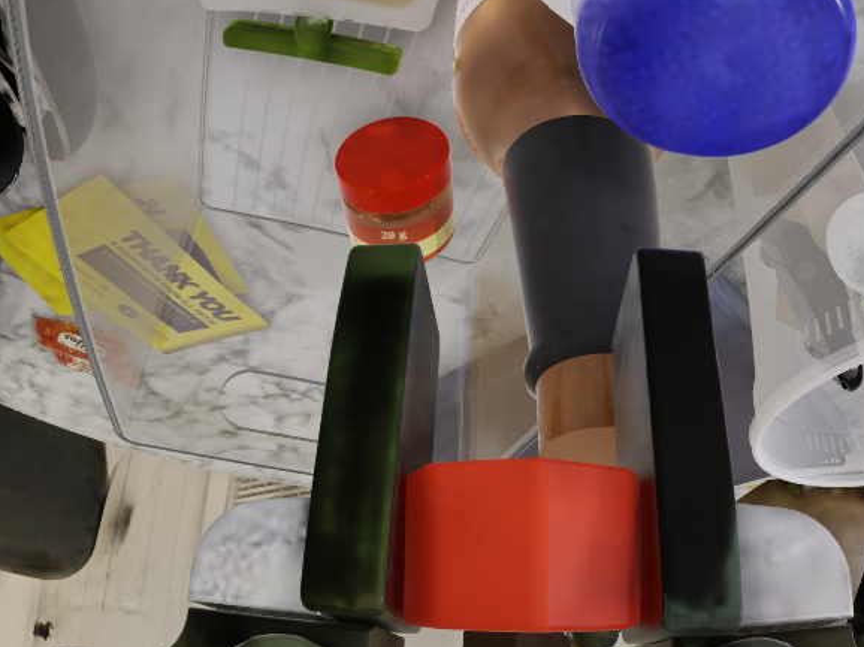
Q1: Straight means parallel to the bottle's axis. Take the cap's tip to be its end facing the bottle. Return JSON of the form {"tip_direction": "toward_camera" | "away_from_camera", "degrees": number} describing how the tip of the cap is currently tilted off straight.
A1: {"tip_direction": "toward_camera", "degrees": 9.6}
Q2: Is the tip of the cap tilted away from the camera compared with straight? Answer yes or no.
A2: no
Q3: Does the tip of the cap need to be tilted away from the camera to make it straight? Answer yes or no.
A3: yes
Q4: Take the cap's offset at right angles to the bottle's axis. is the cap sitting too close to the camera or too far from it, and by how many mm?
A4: too close to the camera, 30.0 mm
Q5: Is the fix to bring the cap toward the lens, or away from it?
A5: Away from the lens, 30.0 mm.
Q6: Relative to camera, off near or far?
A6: Near
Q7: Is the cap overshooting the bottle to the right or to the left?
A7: left
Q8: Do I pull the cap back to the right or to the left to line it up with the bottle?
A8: right
